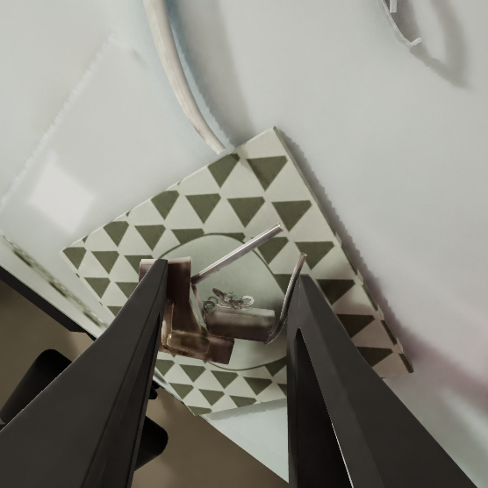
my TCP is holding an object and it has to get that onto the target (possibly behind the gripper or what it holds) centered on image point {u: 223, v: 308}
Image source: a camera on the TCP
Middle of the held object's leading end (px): (213, 300)
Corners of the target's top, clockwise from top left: (57, 252), (276, 121), (414, 372), (192, 418)
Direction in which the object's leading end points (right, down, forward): [0.04, -0.50, 0.86]
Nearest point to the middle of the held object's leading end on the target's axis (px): (213, 332)
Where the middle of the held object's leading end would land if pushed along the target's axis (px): (224, 278)
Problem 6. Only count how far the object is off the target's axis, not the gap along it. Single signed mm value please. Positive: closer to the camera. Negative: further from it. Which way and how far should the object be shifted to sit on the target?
-12.4
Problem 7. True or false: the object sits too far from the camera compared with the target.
False
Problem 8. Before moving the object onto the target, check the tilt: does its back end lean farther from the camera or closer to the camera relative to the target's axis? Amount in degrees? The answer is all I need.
Closer, 5°
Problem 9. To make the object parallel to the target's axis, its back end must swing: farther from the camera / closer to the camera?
Farther
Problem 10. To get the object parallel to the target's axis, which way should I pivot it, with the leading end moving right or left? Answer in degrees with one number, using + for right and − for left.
13
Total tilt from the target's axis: 14°
